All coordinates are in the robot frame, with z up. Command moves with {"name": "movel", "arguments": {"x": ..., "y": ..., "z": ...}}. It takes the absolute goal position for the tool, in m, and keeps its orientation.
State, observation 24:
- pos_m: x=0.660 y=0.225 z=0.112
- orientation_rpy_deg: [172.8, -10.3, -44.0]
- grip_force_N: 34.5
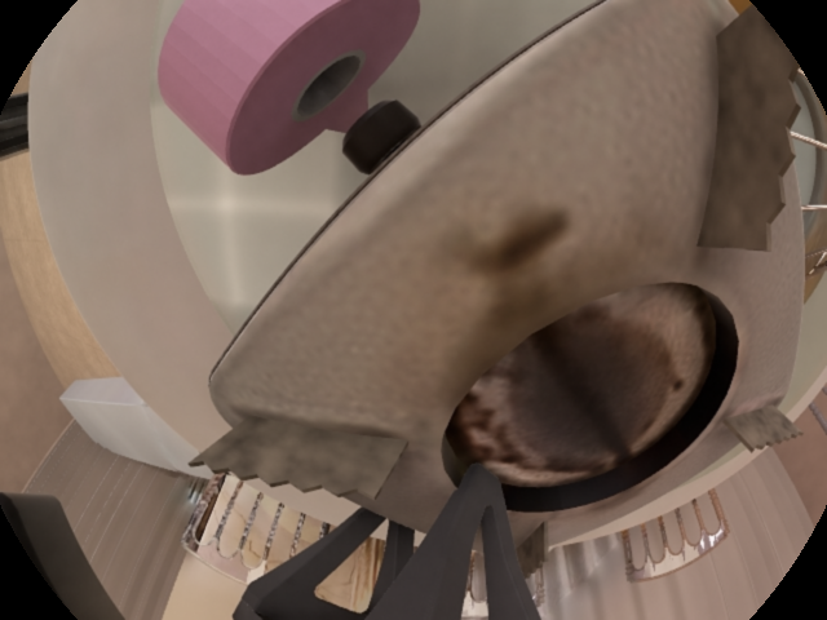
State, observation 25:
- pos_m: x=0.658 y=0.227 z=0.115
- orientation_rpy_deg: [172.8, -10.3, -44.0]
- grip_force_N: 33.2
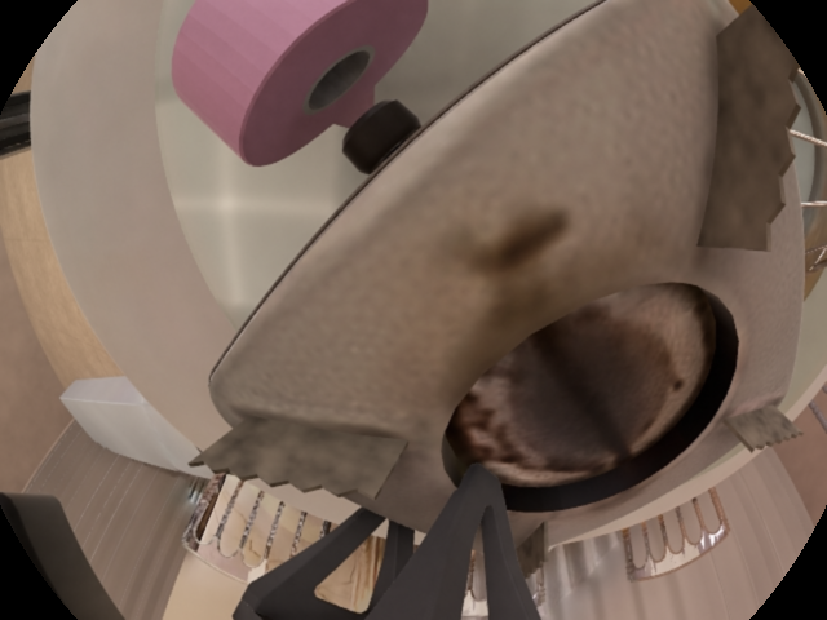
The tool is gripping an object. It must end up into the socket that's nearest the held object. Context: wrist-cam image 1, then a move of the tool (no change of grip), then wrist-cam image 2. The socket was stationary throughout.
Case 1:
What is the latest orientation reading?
[172.8, -10.3, -44.0]
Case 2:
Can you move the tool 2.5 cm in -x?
{"name": "movel", "arguments": {"x": 0.633, "y": 0.227, "z": 0.115}}
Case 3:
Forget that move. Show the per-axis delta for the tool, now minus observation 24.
x=-0.002 y=0.002 z=0.003
